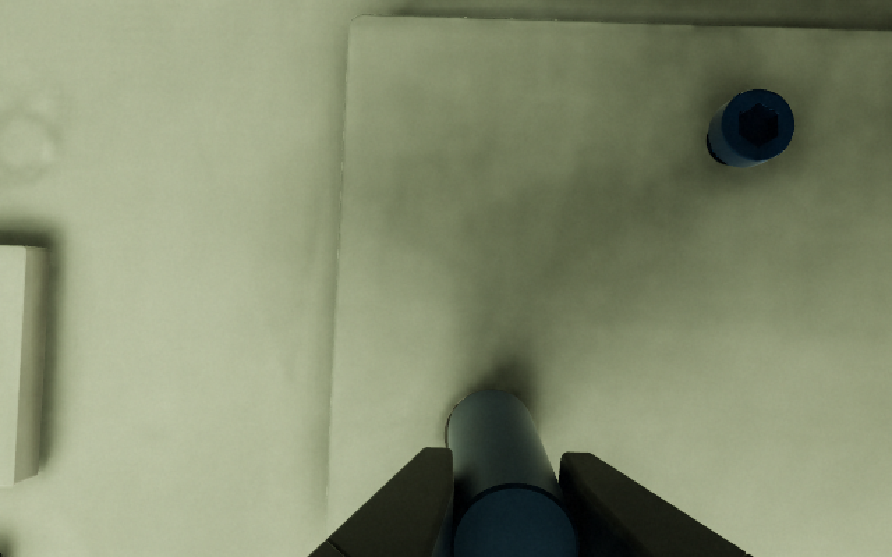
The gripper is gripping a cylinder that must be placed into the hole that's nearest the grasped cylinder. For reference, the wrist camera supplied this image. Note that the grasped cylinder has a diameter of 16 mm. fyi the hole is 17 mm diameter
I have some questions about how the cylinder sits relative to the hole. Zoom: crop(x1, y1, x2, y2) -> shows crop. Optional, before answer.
crop(350, 310, 590, 550)
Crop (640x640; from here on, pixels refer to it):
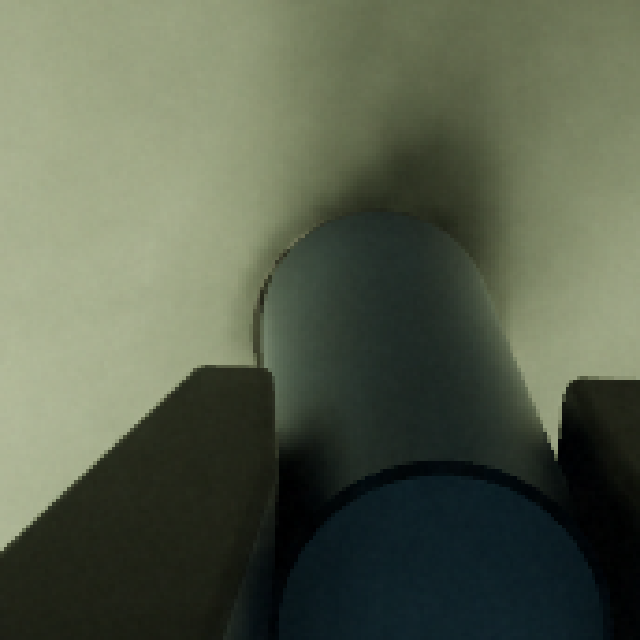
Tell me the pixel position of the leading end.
(376, 319)
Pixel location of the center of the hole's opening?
(371, 333)
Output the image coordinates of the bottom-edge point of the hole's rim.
(371, 453)
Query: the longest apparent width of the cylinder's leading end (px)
228 px
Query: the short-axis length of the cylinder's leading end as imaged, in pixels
220 px
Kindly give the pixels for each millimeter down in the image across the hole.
13.8
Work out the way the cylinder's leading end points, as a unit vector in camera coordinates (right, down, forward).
[0.00, -0.09, 1.00]
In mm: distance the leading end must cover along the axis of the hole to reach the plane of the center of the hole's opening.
Can't tell exactly when looking along the axis: probably 2 to 18 mm. A look from the side would settle it.
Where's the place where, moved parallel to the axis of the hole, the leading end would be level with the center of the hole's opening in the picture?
(374, 306)
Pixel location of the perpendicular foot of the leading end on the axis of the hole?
(373, 347)
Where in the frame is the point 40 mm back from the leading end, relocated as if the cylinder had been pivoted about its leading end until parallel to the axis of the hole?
(392, 463)
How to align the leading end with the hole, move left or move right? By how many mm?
Left, 0.2 mm
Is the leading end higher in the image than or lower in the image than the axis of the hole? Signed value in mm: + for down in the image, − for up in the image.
-2.0
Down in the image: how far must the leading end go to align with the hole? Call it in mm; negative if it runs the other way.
+2.0
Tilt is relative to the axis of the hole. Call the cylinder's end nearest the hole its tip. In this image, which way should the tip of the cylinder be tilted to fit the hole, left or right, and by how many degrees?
Right, 2 degrees
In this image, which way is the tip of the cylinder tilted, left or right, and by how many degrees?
Left, 2 degrees
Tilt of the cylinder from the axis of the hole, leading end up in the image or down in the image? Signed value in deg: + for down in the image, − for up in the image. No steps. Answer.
-6
